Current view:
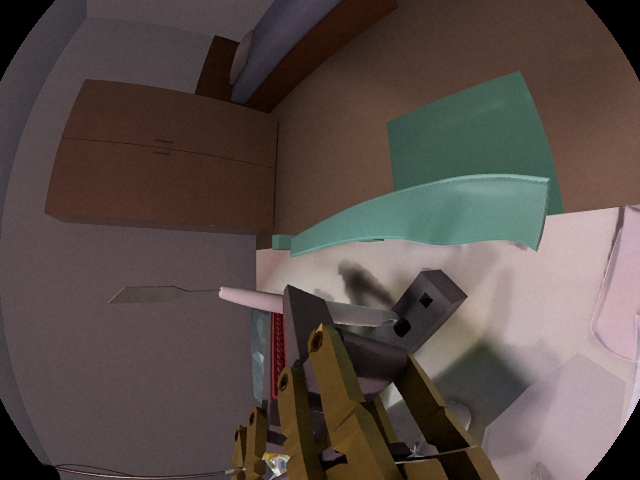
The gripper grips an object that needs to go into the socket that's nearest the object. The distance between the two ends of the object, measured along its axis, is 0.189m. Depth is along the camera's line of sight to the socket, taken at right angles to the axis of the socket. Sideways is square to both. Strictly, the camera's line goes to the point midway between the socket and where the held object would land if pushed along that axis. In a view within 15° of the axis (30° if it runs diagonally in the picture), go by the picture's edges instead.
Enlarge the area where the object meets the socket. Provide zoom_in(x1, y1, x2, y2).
zoom_in(330, 270, 430, 370)
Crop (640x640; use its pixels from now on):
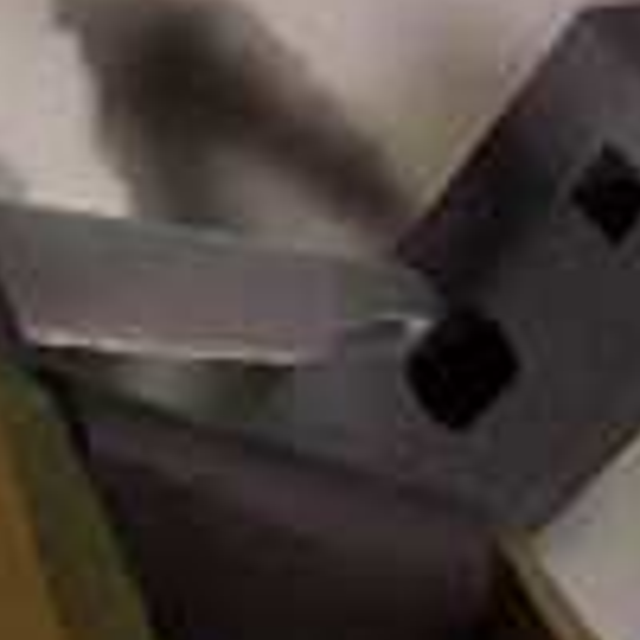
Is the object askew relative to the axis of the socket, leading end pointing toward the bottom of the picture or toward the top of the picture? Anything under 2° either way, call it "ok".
down
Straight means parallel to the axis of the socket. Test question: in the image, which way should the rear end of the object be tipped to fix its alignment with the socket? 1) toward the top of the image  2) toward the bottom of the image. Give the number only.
2
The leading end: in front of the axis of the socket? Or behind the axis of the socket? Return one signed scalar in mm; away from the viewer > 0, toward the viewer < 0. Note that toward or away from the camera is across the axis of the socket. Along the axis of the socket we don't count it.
1.1
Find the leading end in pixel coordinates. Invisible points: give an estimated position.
[417, 315]
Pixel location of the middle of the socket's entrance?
[460, 369]
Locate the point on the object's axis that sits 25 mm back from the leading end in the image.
[292, 304]
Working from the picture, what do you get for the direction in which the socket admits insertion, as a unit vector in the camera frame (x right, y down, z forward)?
[0.79, 0.06, 0.61]
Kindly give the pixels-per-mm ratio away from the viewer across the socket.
6.4
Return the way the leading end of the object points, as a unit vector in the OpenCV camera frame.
[0.79, 0.28, 0.55]
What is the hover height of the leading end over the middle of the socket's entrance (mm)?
3.7 mm
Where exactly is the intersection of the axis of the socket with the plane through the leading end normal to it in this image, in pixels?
[444, 375]
